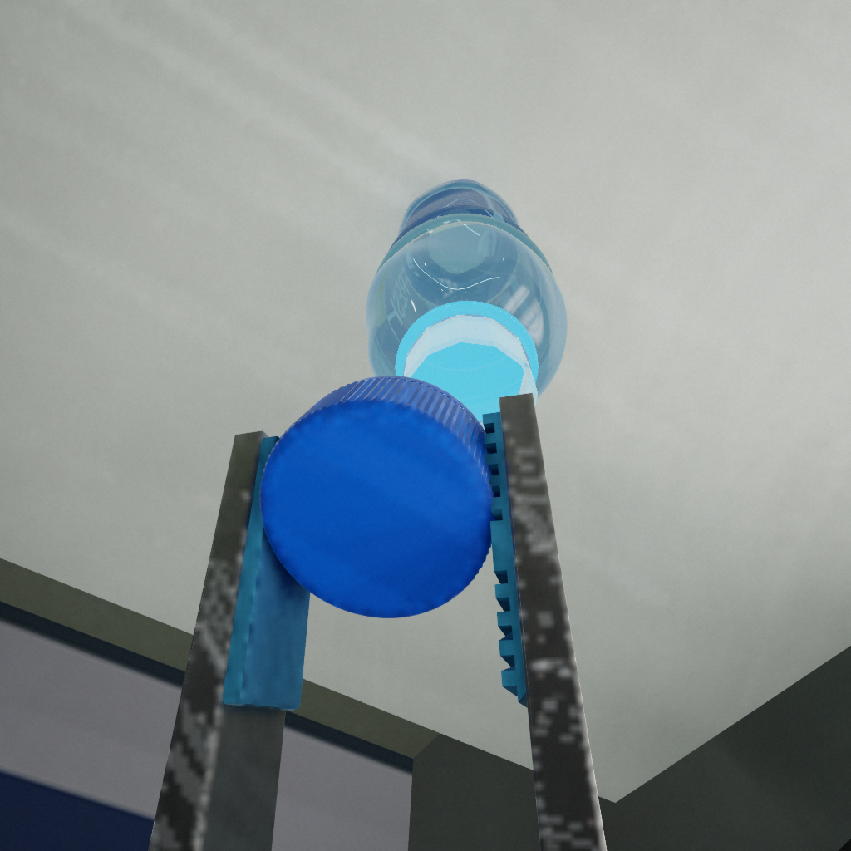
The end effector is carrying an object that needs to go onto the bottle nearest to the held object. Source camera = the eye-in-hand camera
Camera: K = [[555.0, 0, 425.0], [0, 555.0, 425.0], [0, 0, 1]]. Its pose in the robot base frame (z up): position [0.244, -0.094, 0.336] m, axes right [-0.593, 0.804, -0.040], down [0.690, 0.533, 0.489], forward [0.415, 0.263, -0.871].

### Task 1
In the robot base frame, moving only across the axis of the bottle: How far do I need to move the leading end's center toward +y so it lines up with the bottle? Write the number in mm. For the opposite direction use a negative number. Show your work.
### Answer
Move to the right ≈ 15.6 mm, along [-0.57, 0.82, 0.00]
Move further from the camera ≈ 1.7 mm, along [0.82, 0.57, 0.00]
y: 15.6 × 0.82 + 1.7 × 0.57 = 13.8 mm
Answer: 13.8
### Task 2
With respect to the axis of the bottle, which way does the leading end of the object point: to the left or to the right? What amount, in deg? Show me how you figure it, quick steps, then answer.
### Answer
Leading end at [396, 472]
20 mm back along its center line: [371, 518]
If it were straight, that would be at [386, 538]
The difference has a component of 14.6 px to the left
At about 5.9 px/mm, that's 14.6 / 5.9 = 2.5 mm
Its back end leans asin(2.5 / 20) = 7° that way, so its leading end points to the right
Answer: Right, 7°
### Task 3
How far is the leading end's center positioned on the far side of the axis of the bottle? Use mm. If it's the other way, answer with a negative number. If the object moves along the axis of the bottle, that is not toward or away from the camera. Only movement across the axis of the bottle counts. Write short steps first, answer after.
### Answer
Leading end at [396, 472], bottle at [468, 402]
Gap along the axis ≈ 36.4 mm
Pushed straight on, it lands at [408, 393]
Its miss has a component of 5.9 px nearer to the camera
Scale that way ≈ 3.45 px/mm
Offset = 5.9 / 3.45 = 1.7 mm
Answer: -1.7
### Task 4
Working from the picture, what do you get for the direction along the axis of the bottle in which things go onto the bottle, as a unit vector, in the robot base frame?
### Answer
[0.00, 0.00, -1.00]
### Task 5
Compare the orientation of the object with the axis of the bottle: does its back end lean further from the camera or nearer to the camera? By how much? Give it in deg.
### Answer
Nearer, 11°
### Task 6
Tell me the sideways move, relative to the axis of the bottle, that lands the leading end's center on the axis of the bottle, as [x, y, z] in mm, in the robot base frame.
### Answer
[-7.5, 13.8, 0.0]
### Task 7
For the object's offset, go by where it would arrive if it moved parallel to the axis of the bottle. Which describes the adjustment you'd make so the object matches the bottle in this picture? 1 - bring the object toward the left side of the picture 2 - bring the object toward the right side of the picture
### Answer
2
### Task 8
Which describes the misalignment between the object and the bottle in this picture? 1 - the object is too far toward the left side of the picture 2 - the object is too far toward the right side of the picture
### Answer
1
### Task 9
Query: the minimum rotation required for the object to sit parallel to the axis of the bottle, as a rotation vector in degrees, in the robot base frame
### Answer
[-12, 5, 0]
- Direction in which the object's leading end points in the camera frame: [0.16, -0.31, 0.94]
